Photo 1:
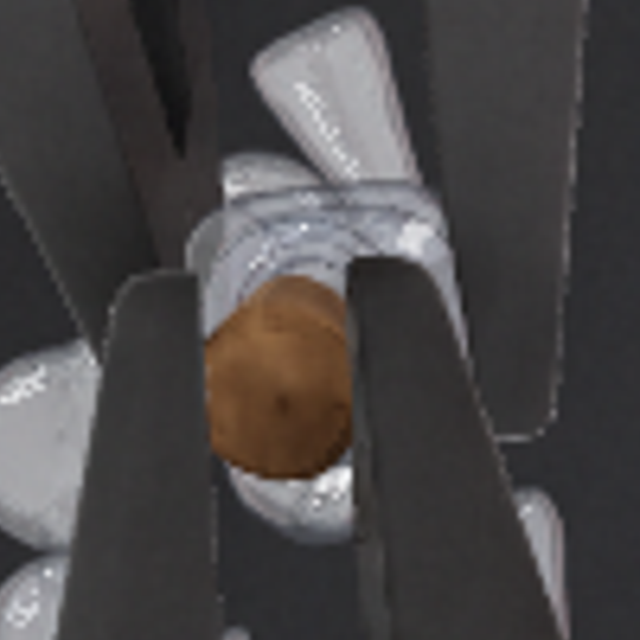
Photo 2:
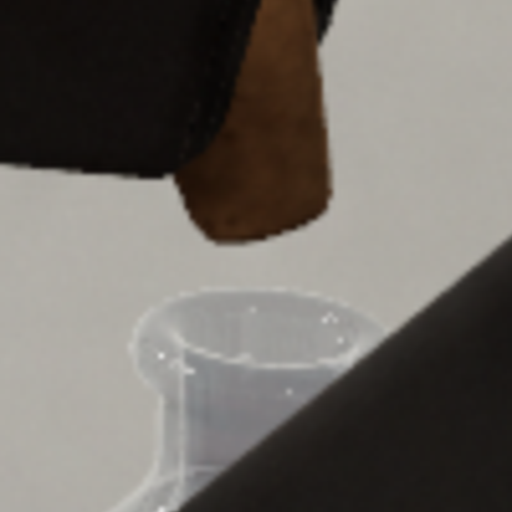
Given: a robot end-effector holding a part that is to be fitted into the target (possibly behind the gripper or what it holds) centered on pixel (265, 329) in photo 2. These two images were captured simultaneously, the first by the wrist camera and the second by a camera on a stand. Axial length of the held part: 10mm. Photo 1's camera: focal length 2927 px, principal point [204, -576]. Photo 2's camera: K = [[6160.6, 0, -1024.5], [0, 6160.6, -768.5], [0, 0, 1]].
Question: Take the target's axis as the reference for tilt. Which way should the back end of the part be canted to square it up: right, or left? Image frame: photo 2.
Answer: It should be canted right.

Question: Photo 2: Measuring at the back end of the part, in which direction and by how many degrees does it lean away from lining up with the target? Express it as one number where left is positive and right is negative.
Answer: +18°

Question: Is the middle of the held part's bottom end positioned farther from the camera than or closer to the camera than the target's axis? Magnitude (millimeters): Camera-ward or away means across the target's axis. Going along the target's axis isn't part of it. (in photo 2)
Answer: Closer, 0.6 mm

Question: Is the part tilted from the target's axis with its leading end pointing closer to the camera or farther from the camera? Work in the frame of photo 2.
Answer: Closer

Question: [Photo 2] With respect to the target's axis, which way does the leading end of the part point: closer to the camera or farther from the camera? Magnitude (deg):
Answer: Closer, 10°
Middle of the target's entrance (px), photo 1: [300, 330]
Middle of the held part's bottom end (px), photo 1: [300, 324]
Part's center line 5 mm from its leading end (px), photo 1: [286, 364]
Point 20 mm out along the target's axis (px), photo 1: [234, 329]
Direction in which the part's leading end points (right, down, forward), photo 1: [0.16, -0.06, 0.99]
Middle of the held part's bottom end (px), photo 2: [269, 232]
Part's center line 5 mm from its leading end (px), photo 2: [236, 108]
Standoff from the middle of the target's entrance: 4.3 mm
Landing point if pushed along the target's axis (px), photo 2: [263, 335]
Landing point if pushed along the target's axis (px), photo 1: [312, 324]
